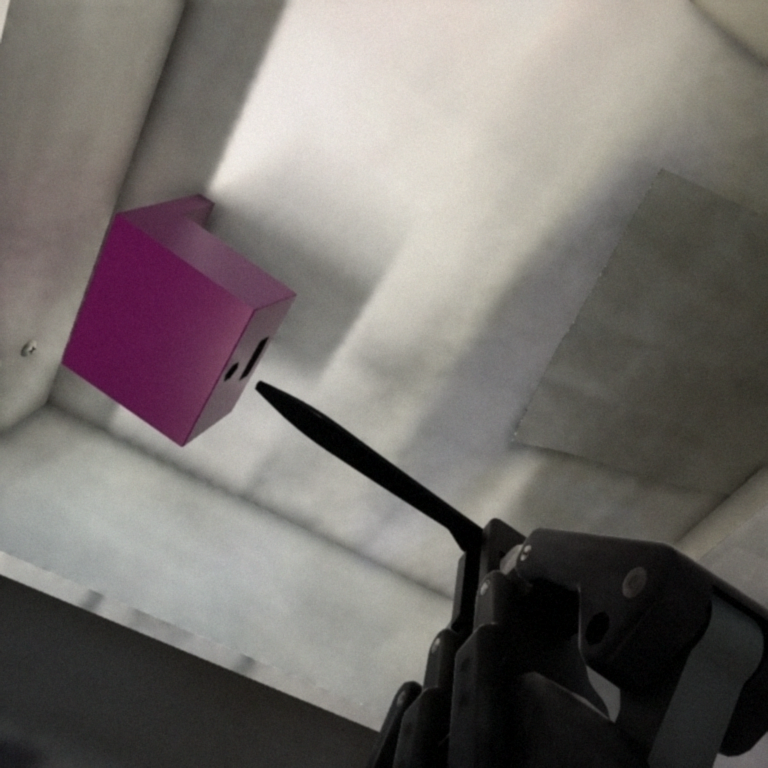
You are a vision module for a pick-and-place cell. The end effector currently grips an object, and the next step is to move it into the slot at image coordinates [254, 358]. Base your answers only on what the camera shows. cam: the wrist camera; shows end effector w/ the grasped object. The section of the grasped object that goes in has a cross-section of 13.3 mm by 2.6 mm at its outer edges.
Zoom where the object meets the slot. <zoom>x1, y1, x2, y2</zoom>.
<zoom>190, 290, 370, 470</zoom>
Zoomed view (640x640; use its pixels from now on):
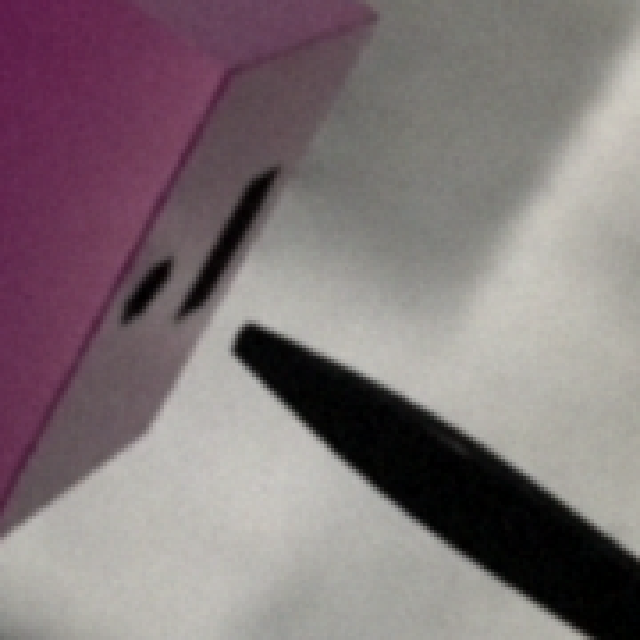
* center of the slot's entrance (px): [228, 244]
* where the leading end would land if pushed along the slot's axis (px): [185, 298]
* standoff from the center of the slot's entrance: 6.8 mm
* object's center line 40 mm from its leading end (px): [553, 551]
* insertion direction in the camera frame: [-0.82, -0.57, 0.00]
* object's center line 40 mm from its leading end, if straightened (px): [552, 554]
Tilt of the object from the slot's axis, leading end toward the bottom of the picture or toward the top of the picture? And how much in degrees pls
0°
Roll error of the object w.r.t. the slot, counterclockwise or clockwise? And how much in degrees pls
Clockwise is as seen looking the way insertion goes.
counterclockwise, 15°
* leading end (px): [238, 335]
